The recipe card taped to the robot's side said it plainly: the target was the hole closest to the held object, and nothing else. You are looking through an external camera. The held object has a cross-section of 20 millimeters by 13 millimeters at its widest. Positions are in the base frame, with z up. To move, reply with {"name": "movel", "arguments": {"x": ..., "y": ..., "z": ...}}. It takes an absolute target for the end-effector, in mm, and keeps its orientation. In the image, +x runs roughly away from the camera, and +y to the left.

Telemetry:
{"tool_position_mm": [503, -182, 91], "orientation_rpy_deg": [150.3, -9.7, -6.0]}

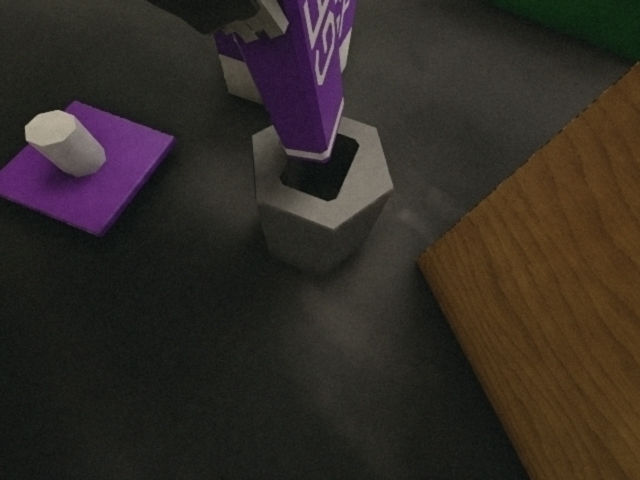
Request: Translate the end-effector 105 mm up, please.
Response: {"name": "movel", "arguments": {"x": 503, "y": -182, "z": 196}}
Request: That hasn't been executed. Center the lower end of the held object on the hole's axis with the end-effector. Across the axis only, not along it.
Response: {"name": "movel", "arguments": {"x": 497, "y": -185, "z": 91}}
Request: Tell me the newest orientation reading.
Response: [150.3, -9.7, -6.0]
